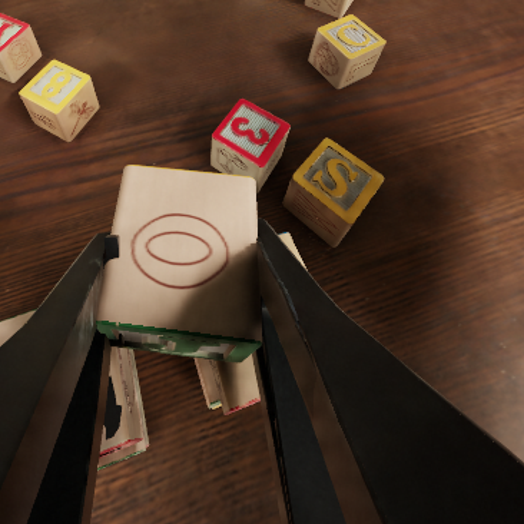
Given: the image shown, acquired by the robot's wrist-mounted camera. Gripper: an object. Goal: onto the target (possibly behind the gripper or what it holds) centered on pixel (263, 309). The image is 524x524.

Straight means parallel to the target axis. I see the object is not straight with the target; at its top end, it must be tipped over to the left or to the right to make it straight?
It must be tipped to the left.

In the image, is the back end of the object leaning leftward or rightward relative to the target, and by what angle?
Rightward, 3°

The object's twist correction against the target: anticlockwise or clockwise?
The twist correction is anticlockwise.

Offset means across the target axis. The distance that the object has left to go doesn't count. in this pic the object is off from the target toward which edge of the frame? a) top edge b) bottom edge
a

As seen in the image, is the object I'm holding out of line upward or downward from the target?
upward

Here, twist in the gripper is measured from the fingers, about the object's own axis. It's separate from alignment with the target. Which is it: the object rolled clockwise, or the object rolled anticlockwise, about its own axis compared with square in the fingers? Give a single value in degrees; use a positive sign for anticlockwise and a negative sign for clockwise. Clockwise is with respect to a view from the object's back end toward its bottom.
-8

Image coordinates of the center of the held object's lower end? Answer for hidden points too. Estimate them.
[180, 279]

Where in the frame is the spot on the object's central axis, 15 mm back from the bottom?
[182, 262]

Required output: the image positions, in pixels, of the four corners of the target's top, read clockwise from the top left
[188, 263], [288, 229], [352, 362], [231, 413]

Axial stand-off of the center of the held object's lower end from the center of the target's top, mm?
Hard to tell from nearly end-on: probably 0 to 11 mm. A side view would settle it.

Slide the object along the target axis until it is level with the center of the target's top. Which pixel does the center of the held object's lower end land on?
[181, 283]

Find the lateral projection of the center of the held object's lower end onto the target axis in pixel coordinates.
[265, 306]

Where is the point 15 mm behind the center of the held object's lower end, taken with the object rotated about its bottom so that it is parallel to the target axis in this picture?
[178, 261]
